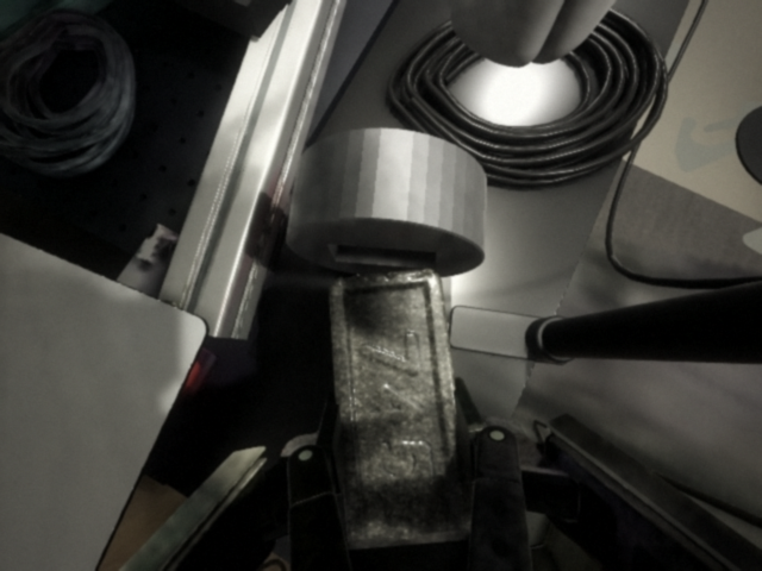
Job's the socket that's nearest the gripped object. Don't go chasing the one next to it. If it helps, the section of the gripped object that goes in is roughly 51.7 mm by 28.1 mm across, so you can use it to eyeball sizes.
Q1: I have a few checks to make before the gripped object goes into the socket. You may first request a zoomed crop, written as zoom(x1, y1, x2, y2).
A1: zoom(200, 171, 600, 571)
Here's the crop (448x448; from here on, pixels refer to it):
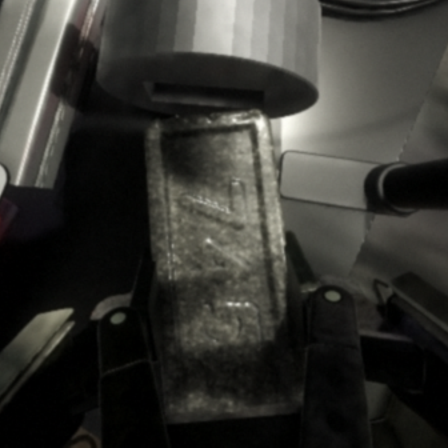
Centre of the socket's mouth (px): (206, 96)
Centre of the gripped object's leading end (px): (205, 118)
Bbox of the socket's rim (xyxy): [139, 81, 272, 109]
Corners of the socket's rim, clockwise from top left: (139, 81), (272, 91), (263, 109), (151, 100)
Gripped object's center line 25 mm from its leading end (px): (211, 176)
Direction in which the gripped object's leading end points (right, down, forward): [-0.10, -0.97, 0.20]
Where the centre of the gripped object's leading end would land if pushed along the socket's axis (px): (207, 98)
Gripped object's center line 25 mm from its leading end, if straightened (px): (200, 176)
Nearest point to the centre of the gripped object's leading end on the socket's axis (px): (204, 116)

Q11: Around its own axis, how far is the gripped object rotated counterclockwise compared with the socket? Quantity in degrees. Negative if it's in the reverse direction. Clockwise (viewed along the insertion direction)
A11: 1

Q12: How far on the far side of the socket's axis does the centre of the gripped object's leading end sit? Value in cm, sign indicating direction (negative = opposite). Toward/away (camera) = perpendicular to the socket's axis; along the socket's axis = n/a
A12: 0.20

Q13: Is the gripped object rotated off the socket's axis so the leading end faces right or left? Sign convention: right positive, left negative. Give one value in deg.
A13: -11
